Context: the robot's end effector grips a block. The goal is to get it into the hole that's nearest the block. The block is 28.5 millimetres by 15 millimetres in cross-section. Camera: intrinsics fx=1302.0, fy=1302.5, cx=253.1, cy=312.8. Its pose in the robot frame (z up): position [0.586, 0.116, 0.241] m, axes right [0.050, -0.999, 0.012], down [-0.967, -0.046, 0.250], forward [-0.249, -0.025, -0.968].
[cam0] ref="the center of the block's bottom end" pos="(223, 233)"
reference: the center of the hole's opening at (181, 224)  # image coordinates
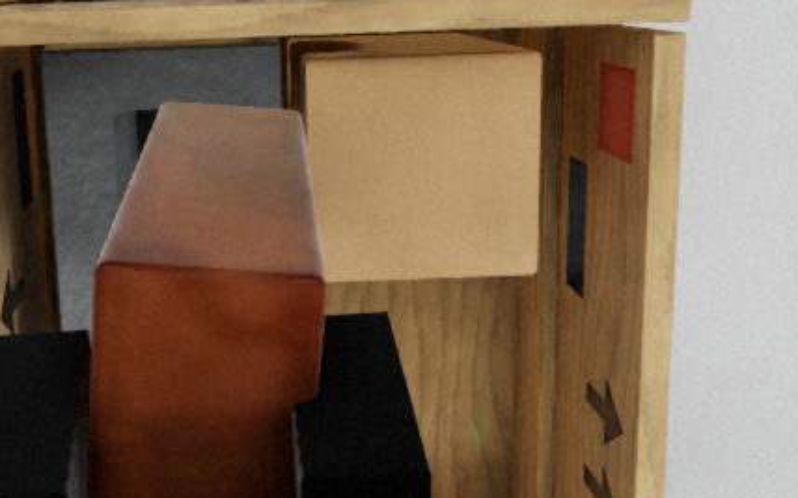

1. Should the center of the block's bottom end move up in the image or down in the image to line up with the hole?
down
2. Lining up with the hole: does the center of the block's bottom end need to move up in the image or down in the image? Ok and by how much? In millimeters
3.6 mm down
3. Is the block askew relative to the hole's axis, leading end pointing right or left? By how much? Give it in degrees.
1° right
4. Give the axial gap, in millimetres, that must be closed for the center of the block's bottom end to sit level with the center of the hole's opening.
Hard to tell from nearly end-on: about 14 to 32 mm. A look from the side would settle it.
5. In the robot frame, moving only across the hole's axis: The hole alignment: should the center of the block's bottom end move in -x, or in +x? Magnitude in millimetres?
3.9 mm -x
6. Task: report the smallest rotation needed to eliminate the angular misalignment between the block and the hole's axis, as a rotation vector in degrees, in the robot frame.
[1, 5, 0]
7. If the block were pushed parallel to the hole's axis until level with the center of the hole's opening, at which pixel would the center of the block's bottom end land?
(225, 196)
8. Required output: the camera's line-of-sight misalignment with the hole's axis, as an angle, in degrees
11
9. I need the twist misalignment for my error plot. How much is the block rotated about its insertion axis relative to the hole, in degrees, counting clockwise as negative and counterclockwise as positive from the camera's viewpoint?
-6°
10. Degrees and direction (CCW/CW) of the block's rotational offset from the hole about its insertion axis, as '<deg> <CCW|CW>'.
6 CW
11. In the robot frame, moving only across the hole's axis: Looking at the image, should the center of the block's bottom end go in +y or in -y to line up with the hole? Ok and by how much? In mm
5.4 mm +y
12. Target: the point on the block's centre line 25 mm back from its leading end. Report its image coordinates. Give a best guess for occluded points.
(215, 308)
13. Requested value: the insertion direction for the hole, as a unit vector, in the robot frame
[0.00, 0.00, -1.00]
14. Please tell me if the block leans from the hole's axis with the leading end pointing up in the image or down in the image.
up
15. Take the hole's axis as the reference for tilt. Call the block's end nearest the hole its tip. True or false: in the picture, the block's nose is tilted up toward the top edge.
True
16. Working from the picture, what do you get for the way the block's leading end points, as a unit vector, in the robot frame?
[0.09, -0.01, -1.00]
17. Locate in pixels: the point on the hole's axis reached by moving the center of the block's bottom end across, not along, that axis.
(172, 266)
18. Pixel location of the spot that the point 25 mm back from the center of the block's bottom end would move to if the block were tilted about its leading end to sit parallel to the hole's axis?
(220, 286)
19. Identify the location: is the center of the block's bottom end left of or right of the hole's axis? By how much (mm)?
5.6 mm right
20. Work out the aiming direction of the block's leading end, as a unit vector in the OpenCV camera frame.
[0.01, -0.33, 0.94]
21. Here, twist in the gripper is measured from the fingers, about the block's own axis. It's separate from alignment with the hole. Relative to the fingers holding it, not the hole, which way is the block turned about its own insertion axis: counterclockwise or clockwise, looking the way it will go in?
Clockwise
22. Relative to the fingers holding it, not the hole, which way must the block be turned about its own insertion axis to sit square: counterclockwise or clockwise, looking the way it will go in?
Counterclockwise
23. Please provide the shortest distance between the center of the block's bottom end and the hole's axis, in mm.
6.7
